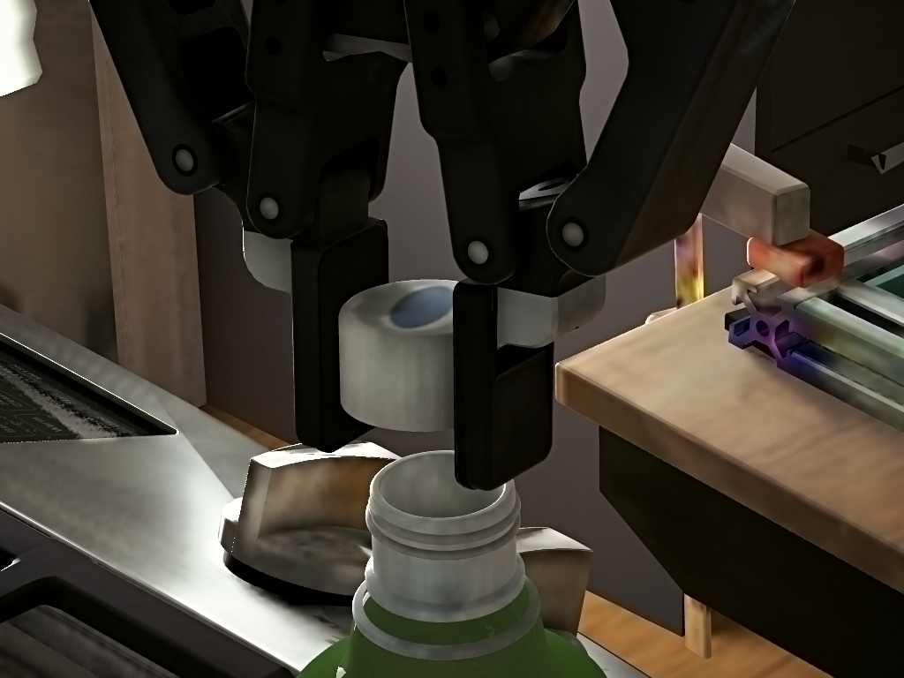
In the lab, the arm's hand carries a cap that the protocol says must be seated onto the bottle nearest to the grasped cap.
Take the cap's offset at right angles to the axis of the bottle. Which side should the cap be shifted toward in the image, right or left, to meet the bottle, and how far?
Right, 2.4 mm
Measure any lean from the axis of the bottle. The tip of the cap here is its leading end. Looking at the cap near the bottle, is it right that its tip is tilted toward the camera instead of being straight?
Yes
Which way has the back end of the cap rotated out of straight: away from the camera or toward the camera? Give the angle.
Away from the camera, 7°
